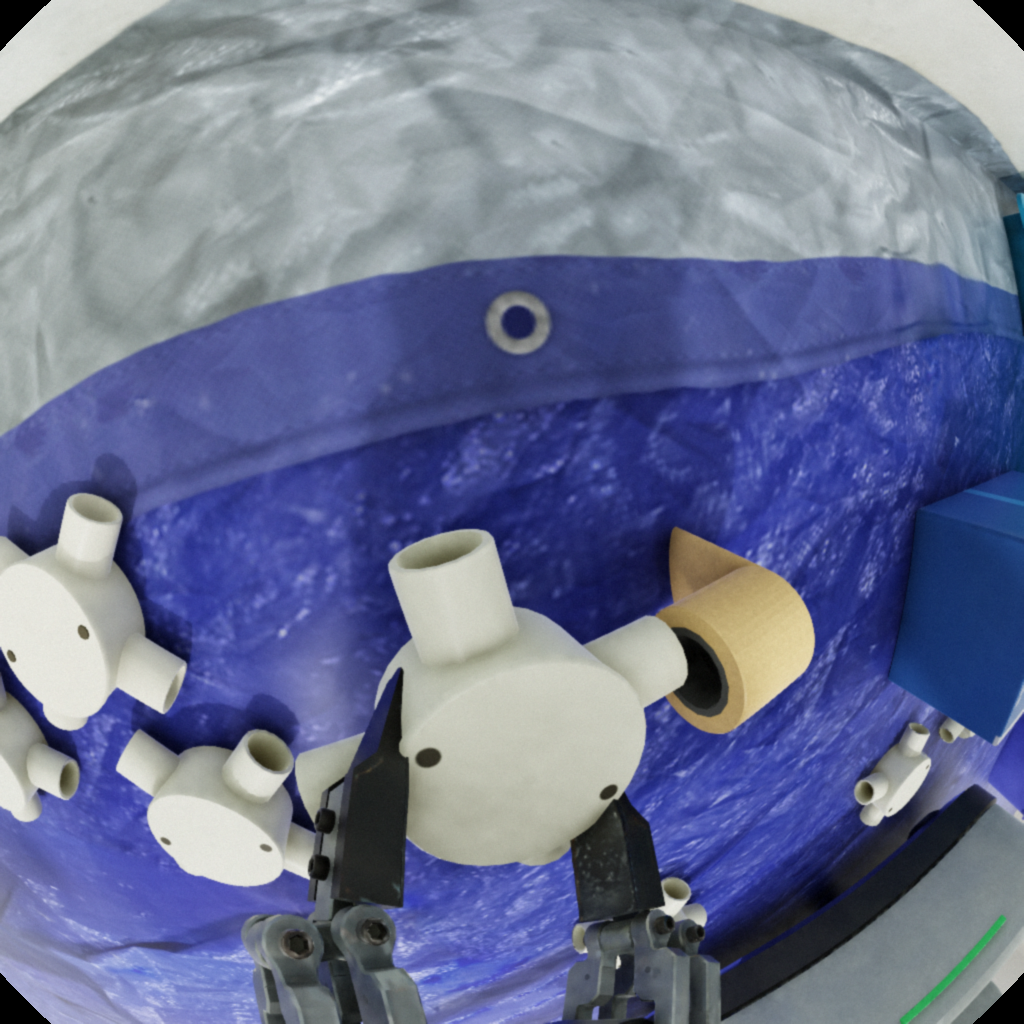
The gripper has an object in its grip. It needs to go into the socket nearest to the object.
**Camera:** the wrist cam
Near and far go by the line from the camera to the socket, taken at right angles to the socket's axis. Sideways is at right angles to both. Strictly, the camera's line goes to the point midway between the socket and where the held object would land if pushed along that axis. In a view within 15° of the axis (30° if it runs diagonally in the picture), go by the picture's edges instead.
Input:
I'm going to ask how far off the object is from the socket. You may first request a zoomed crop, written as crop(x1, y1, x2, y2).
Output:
crop(370, 390, 860, 880)
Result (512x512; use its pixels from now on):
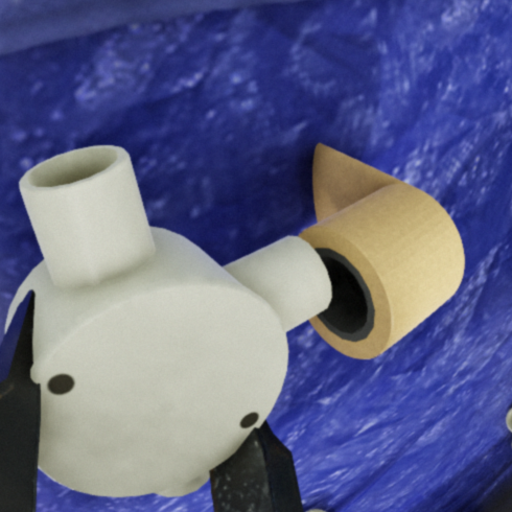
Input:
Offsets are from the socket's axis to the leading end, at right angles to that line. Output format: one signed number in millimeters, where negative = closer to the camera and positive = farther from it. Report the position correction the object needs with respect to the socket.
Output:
-1.4
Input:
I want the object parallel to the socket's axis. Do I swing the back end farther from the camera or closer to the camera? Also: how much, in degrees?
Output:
closer, 5°
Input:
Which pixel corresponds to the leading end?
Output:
(306, 272)
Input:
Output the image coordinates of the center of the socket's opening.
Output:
(336, 295)
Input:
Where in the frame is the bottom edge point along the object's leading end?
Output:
(326, 309)
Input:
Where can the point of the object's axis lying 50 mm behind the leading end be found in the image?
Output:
(151, 348)
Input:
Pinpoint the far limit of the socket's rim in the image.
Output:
(316, 306)
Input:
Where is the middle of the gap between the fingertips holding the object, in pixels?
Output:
(135, 325)
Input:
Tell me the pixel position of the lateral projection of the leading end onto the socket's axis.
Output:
(325, 302)
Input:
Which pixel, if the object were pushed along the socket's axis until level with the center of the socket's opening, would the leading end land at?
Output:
(317, 266)
